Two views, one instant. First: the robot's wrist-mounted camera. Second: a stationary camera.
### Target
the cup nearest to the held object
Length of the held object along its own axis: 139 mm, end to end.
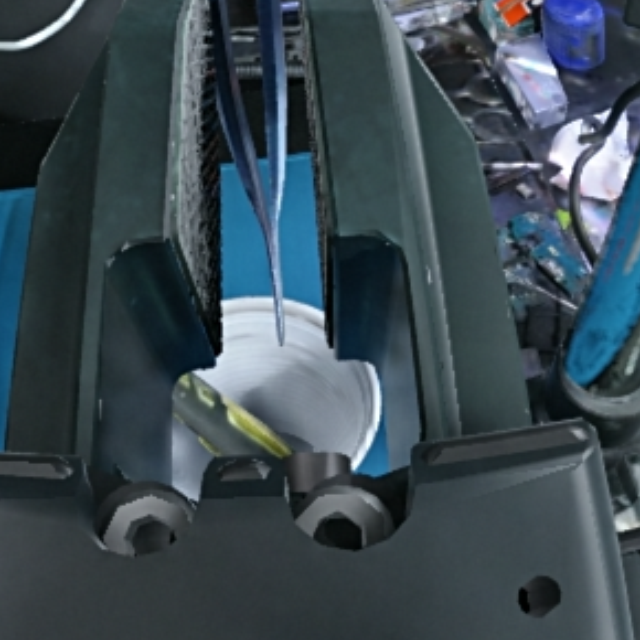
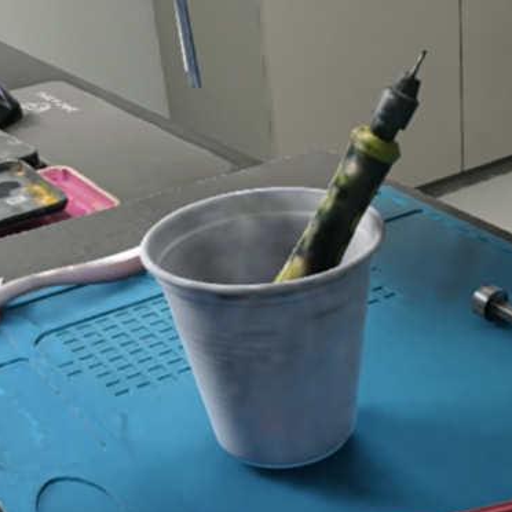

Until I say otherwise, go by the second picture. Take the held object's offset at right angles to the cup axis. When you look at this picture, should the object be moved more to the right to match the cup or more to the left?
right

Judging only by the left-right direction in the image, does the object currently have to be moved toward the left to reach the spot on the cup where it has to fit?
No

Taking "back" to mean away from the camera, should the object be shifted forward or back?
forward

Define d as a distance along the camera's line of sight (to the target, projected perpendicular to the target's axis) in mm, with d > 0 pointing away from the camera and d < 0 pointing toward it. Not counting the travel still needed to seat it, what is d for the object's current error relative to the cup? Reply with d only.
4

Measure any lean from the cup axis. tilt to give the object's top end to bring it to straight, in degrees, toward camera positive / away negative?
+4°

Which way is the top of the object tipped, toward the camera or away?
away
